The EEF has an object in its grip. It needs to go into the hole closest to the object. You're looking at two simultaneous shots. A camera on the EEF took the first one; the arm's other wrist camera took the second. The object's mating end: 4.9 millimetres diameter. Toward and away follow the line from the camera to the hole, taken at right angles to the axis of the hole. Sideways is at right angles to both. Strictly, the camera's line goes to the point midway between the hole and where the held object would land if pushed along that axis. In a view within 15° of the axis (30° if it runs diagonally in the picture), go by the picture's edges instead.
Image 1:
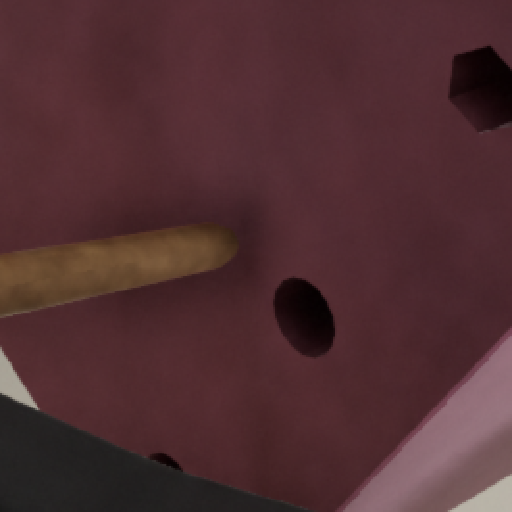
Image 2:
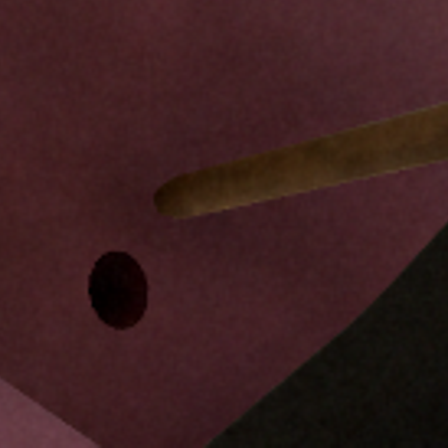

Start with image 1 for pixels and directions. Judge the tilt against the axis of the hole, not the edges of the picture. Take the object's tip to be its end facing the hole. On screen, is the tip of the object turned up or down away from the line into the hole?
down
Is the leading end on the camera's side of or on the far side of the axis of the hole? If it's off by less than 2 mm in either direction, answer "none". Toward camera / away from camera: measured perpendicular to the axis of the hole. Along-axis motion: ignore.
Far side
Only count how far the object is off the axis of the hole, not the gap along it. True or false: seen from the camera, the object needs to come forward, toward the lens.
True
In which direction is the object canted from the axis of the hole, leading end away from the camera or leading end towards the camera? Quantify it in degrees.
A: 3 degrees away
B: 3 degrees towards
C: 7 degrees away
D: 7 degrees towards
C
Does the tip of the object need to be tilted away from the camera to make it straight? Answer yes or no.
no
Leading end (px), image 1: [227, 242]
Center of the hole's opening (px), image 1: [303, 317]
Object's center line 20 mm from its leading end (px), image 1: [50, 276]
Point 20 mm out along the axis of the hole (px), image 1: [123, 397]
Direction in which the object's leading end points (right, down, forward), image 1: [0.76, -0.02, 0.65]
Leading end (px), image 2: [162, 201]
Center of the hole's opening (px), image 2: [119, 289]
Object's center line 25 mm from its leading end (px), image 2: [395, 143]
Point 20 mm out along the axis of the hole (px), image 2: [283, 241]
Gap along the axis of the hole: 0.002 m
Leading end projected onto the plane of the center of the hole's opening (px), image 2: [149, 205]
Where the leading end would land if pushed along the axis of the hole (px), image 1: [241, 237]
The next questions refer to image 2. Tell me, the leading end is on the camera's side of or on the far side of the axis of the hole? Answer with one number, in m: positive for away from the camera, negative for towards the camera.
+0.006
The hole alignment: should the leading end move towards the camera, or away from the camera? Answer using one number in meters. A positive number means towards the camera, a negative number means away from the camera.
+0.006
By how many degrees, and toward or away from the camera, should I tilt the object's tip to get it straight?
9 degrees, away from the camera.
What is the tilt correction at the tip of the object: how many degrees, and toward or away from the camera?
9° away from the camera
